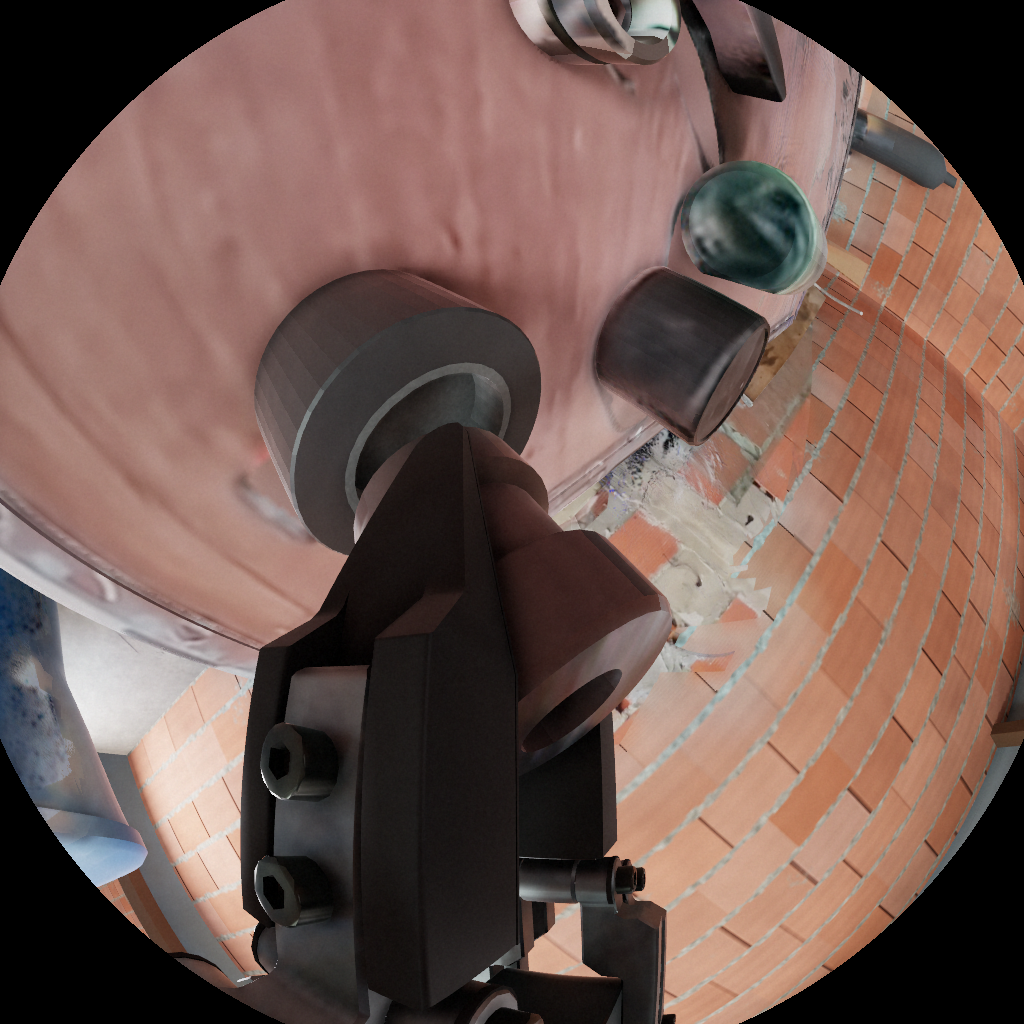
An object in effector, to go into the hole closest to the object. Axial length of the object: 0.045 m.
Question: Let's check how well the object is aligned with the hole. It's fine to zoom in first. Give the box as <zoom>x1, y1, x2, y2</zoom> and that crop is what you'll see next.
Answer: <zoom>180, 190, 760, 770</zoom>
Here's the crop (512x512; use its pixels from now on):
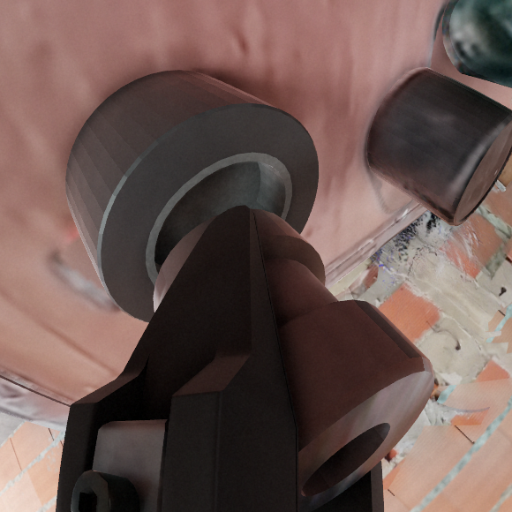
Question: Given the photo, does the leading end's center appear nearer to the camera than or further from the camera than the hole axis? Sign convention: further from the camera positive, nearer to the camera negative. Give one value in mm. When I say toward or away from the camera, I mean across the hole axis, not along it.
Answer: 0
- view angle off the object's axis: 40°
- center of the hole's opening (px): (225, 231)
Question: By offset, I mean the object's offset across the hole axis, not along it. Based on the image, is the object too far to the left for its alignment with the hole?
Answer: Yes
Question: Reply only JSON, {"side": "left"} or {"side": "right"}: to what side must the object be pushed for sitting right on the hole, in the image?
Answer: {"side": "right"}
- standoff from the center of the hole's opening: 11 mm
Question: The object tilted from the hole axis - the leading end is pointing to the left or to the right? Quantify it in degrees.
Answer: 1° right
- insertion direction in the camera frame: [-0.65, -0.63, 0.43]
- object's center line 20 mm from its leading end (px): (275, 338)
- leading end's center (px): (228, 281)
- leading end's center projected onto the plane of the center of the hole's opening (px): (202, 252)
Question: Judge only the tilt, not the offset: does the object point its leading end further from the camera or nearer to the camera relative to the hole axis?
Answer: further
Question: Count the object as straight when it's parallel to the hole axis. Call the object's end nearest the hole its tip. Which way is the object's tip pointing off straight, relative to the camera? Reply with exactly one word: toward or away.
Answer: away
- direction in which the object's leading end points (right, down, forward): [-0.54, -0.51, 0.67]
